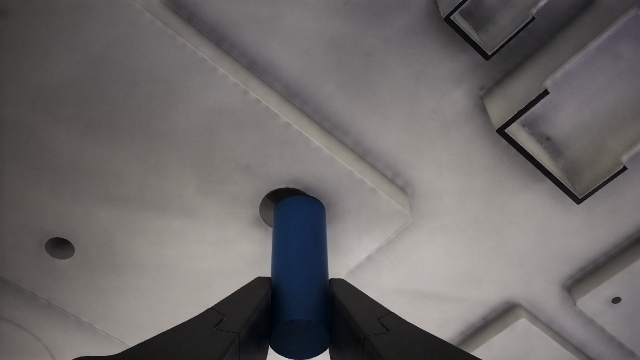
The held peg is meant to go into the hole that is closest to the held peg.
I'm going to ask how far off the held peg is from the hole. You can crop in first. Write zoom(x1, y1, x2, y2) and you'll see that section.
zoom(190, 120, 420, 350)
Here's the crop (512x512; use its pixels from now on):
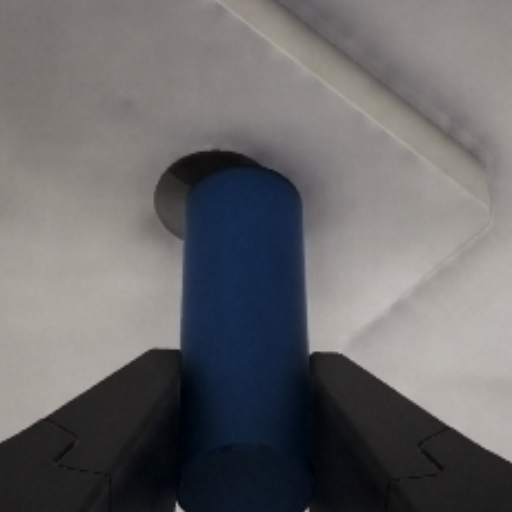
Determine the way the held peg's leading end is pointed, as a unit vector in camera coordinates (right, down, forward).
[-0.02, -0.63, 0.77]
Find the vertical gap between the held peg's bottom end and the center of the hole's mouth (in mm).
1.6
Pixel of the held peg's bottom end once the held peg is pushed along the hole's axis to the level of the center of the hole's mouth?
(243, 199)
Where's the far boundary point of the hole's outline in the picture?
(216, 249)
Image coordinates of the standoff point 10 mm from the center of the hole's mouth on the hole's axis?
(215, 247)
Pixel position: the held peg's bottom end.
(243, 206)
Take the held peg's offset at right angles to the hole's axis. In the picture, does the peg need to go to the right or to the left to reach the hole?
It needs to go to the left.
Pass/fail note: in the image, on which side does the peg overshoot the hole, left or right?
Right
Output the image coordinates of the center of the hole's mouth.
(216, 201)
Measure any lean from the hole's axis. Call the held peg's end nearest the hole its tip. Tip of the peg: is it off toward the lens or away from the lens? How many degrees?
Toward the lens, 4°
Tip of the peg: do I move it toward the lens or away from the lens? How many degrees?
Away from the lens, 4°
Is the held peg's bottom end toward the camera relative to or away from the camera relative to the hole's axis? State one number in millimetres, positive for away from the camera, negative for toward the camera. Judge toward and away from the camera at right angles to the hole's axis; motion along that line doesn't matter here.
-0.3
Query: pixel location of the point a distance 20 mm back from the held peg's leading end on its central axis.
(244, 312)
